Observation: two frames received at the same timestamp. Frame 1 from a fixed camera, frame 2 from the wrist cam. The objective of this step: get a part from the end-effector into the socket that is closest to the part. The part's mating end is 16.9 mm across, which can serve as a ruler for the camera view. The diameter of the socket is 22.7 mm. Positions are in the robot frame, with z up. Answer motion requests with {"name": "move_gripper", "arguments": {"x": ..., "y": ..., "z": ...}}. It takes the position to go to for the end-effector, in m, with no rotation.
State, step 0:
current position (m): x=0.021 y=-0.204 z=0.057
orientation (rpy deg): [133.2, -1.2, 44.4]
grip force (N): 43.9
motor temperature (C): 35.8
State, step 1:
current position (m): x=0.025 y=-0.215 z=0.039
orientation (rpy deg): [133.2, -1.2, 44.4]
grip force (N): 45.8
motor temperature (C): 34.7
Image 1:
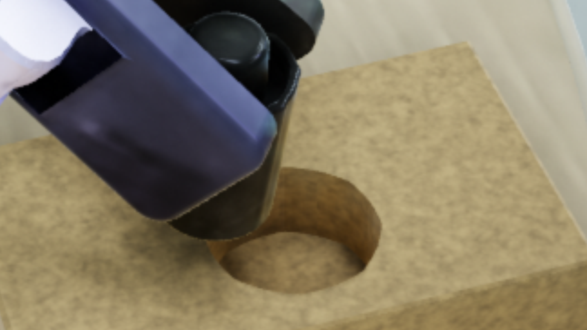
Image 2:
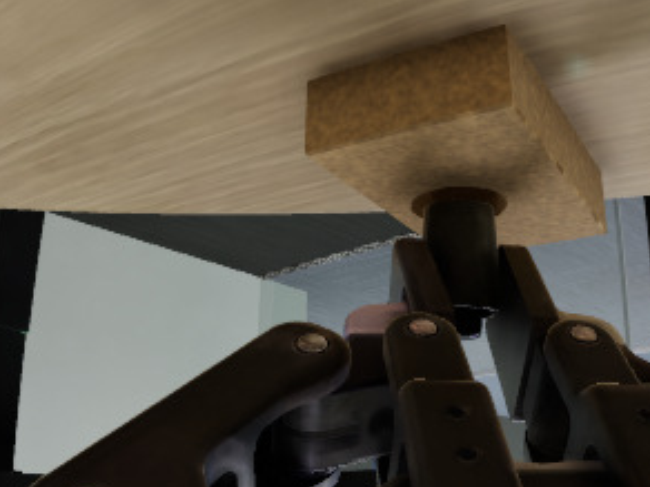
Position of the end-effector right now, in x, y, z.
x=0.025 y=-0.215 z=0.039

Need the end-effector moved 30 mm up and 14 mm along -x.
{"name": "move_gripper", "arguments": {"x": 0.011, "y": -0.215, "z": 0.069}}

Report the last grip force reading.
45.8 N

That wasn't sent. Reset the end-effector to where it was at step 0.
{"name": "move_gripper", "arguments": {"x": 0.021, "y": -0.204, "z": 0.057}}
